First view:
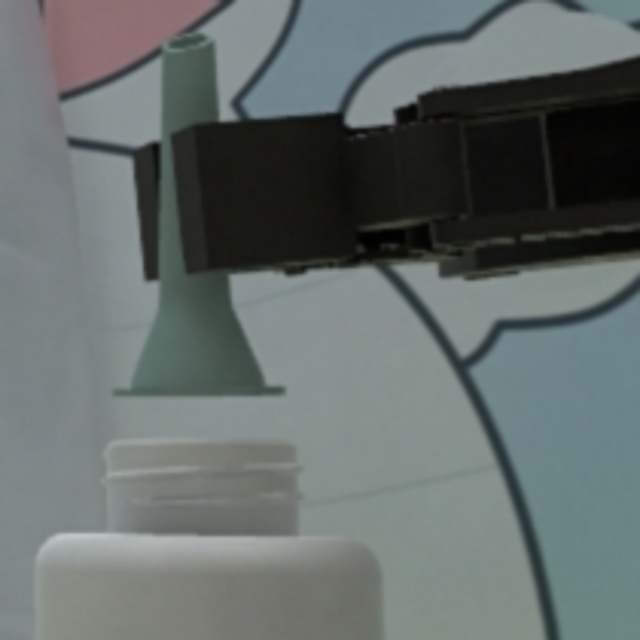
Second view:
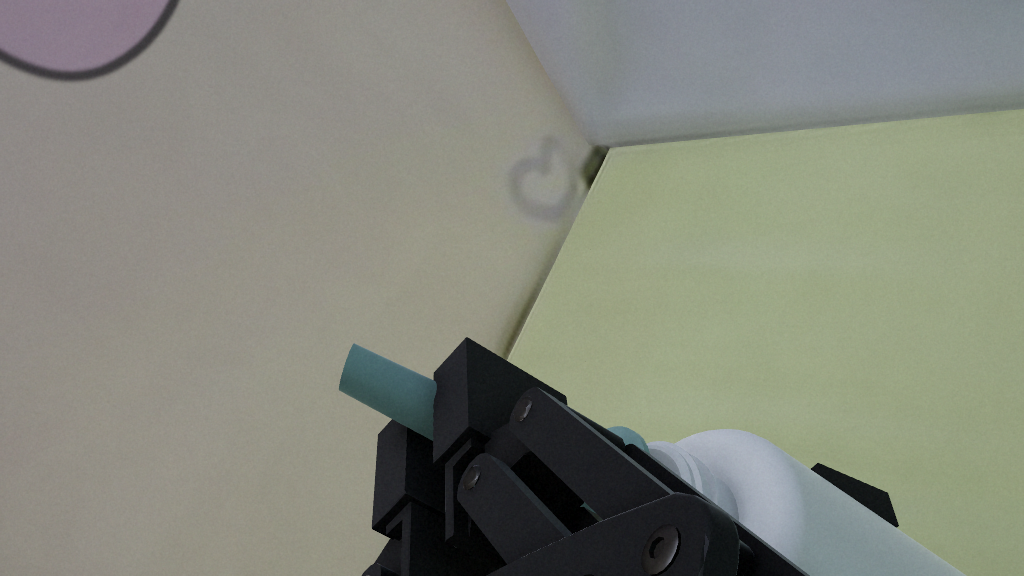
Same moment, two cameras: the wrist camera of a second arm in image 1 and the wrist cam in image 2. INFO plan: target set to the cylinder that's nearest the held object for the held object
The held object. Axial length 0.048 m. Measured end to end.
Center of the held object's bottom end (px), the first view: (197,395)
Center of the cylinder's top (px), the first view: (199,441)
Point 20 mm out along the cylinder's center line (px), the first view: (193,288)
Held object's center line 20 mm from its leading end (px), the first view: (193,242)
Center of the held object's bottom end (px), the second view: (602,494)
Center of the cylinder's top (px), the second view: (629,510)
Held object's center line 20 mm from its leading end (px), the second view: (499,443)
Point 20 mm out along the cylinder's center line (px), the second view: (537,455)
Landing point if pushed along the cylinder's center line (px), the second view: (628,510)
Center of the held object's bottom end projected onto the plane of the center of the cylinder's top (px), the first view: (198,441)
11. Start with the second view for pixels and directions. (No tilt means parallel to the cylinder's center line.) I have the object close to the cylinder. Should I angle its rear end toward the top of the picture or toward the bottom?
Top
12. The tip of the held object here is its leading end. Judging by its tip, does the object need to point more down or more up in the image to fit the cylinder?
down
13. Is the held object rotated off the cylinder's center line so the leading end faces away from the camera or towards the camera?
Towards
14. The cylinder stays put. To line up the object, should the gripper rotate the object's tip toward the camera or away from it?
Rotate the tip 3.9° away from the camera.
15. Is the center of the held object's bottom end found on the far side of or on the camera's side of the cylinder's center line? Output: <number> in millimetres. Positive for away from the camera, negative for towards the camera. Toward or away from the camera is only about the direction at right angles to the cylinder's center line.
0.2
